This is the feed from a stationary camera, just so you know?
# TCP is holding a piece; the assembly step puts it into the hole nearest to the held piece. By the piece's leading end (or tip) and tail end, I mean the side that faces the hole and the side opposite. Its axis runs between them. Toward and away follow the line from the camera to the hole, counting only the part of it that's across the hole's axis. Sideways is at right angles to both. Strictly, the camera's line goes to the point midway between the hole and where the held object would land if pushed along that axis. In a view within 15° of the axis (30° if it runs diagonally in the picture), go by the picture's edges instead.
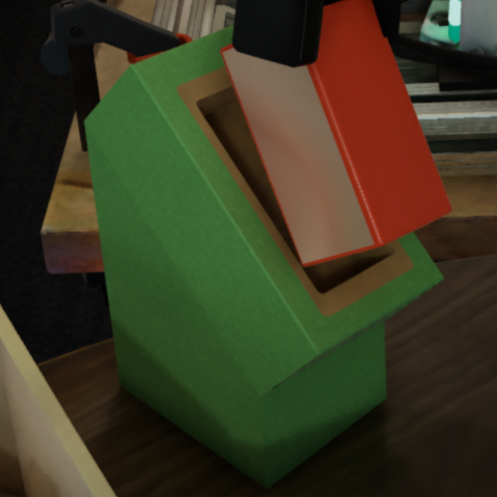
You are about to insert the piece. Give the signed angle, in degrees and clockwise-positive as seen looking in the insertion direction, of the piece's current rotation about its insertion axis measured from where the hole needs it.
+2°
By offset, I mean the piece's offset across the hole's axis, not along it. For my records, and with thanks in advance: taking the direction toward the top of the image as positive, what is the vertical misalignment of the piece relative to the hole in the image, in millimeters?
+6.4 mm
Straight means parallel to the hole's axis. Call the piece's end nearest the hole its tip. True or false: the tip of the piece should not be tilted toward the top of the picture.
True
